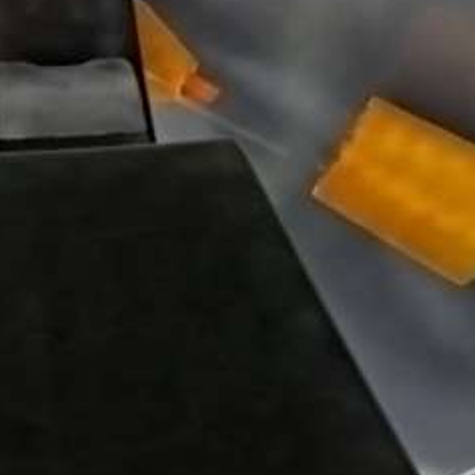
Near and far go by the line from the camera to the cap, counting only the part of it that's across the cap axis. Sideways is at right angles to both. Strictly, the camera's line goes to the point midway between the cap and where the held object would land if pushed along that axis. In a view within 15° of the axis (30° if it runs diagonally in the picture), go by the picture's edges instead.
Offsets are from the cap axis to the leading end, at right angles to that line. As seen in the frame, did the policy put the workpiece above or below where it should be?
Below
